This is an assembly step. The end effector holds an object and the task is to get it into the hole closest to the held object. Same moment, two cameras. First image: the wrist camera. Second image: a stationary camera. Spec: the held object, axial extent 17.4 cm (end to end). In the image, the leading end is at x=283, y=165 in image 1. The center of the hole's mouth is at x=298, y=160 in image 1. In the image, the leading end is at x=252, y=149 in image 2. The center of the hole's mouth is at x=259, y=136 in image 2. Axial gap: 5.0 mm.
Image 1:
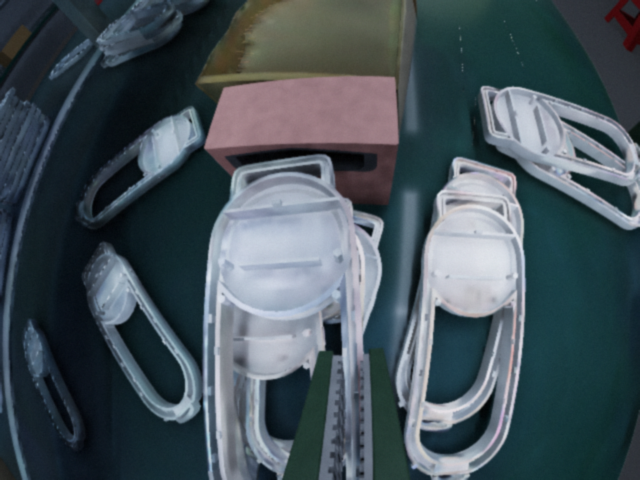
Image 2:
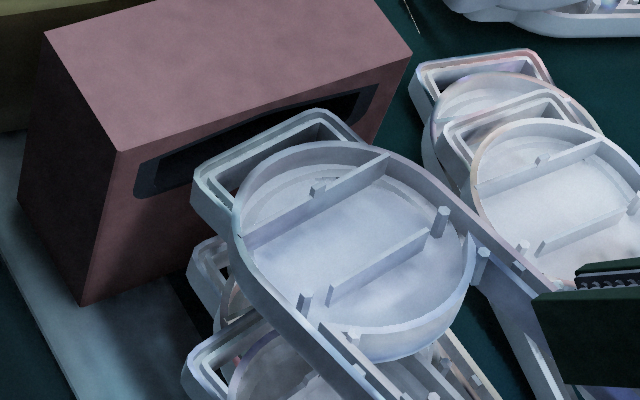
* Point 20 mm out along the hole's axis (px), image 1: x=293, y=196
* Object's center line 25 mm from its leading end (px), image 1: x=281, y=211
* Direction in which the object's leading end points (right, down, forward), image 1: [-0.03, -0.93, 0.37]
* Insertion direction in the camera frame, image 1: [0.09, -0.97, 0.23]
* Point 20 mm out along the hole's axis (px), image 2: x=296, y=192
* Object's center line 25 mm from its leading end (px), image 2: x=313, y=208
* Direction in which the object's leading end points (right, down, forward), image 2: [-0.66, -0.63, 0.42]
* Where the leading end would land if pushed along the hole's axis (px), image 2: x=243, y=135
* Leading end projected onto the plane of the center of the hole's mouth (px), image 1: x=284, y=156
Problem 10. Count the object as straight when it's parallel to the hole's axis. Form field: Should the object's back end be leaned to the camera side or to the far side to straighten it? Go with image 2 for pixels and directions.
The back end should be leaned 2° to the far side.
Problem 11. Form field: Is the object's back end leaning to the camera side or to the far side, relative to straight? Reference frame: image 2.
The back end leans 2° to the camera side.
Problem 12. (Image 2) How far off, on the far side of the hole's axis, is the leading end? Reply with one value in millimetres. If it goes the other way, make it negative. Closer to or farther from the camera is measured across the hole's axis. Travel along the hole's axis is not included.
-6.2
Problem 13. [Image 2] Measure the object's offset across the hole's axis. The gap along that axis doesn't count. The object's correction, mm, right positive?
3.5 mm
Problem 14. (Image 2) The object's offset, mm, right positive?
-3.5 mm
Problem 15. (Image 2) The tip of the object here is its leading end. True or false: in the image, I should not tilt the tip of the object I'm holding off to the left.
True
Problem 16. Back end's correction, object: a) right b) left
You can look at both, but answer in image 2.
b
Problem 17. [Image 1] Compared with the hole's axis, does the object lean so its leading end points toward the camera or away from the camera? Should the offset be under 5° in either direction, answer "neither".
Away
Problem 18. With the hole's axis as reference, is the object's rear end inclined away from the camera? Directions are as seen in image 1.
No
